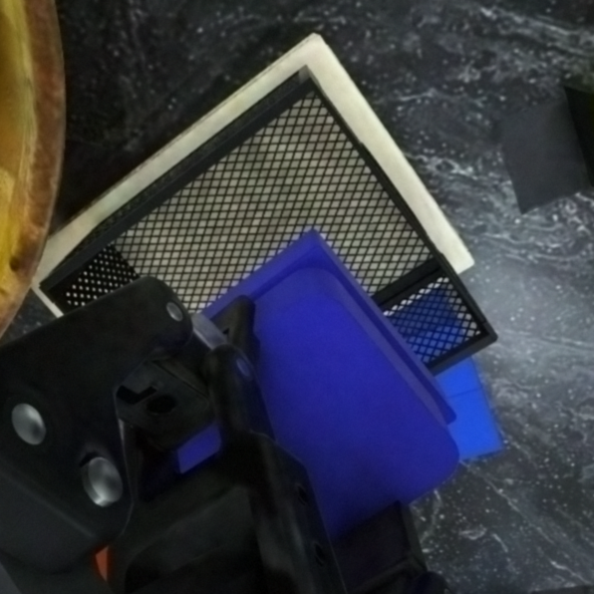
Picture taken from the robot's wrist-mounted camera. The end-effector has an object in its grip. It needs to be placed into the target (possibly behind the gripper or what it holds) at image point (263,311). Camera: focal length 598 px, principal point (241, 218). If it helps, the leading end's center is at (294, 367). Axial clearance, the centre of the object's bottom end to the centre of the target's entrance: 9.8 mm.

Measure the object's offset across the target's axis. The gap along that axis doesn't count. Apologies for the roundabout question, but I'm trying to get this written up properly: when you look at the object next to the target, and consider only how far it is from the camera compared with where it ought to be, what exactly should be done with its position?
Move it closer to the camera

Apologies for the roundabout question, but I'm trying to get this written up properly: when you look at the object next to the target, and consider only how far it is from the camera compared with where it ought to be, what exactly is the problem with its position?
It's too far from the camera

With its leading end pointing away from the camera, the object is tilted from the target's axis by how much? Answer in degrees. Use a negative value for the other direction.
+4

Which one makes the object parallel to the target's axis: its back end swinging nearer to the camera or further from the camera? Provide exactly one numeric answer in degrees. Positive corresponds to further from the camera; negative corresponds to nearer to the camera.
+4

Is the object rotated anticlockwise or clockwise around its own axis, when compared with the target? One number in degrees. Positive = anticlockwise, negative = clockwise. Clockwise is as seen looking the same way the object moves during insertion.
+1

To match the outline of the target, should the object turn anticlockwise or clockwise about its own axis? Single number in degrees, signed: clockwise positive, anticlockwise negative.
+1

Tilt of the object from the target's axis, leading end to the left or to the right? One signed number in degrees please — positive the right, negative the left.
-2

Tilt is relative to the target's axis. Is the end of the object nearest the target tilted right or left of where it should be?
left

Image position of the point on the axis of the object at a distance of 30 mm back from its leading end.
(298, 423)

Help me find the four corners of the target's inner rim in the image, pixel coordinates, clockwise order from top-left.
(46, 290), (313, 89), (490, 333), (224, 487)

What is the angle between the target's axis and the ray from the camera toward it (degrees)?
27°

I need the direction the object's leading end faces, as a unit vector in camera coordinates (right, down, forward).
[0.05, -0.23, 0.97]

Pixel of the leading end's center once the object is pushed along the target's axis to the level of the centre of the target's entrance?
(294, 351)

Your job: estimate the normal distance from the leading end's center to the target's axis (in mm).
17.0 mm
